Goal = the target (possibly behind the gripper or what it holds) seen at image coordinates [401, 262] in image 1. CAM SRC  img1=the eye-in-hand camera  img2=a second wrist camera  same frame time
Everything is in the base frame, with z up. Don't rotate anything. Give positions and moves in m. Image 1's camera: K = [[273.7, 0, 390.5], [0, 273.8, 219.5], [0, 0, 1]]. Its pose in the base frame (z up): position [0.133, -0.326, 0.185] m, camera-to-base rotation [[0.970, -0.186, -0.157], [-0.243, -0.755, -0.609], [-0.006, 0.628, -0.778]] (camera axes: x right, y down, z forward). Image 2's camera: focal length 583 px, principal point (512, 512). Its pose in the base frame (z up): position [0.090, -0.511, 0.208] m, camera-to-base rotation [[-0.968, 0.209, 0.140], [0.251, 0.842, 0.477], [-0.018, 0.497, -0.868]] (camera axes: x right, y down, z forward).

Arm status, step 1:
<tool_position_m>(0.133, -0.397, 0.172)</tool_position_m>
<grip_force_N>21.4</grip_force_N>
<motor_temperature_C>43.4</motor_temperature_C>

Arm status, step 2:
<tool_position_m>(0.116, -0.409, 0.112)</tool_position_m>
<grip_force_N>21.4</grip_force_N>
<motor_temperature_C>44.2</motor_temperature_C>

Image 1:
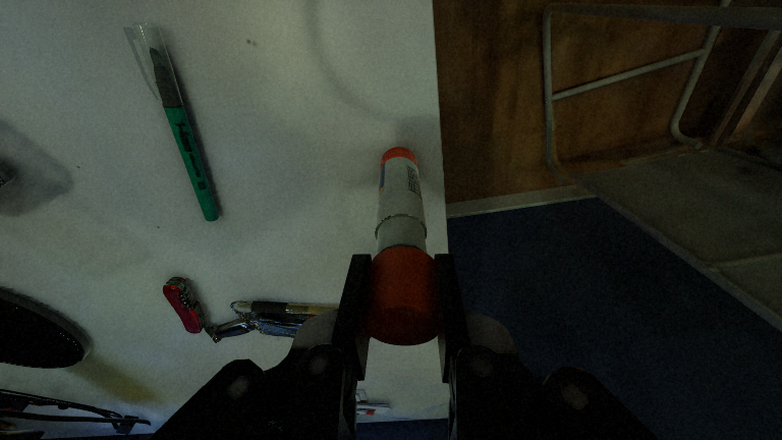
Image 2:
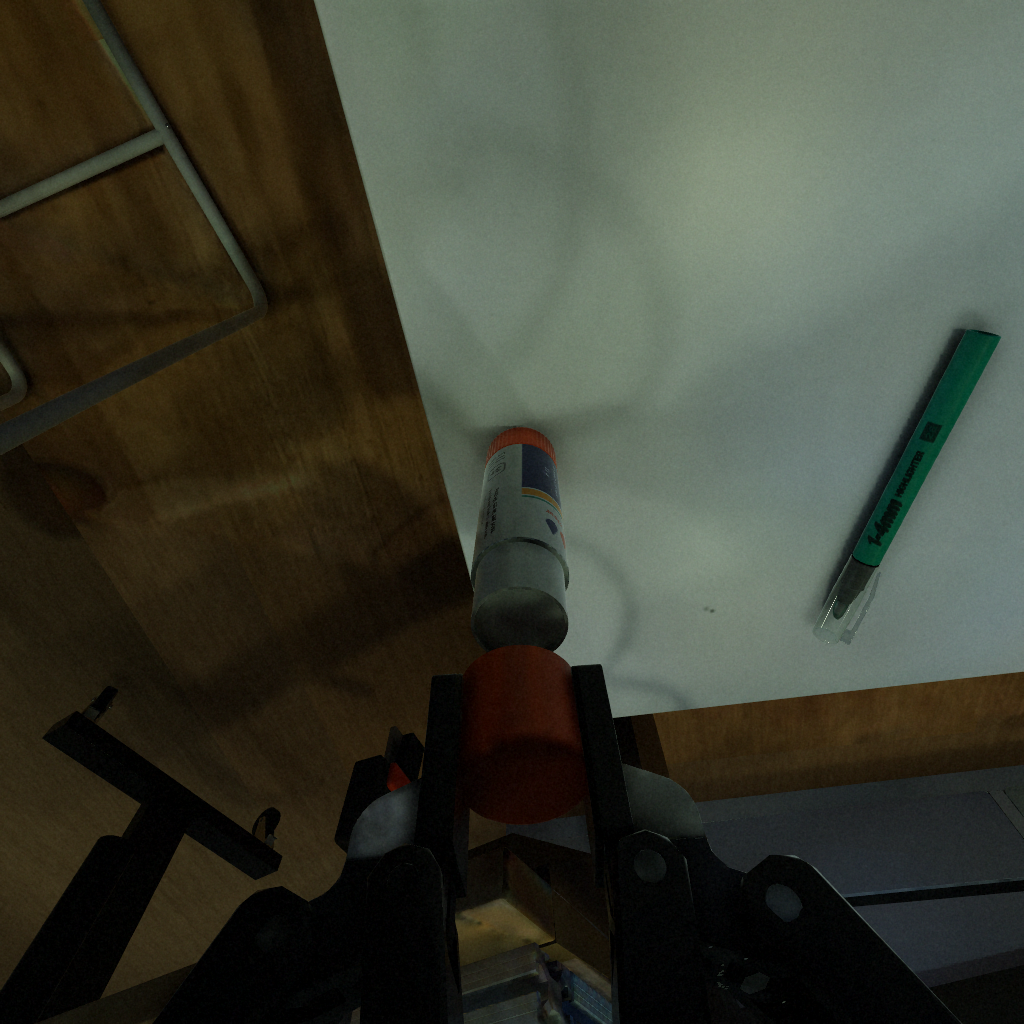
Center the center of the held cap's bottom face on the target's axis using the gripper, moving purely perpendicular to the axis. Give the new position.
(0.114, -0.418, 0.112)
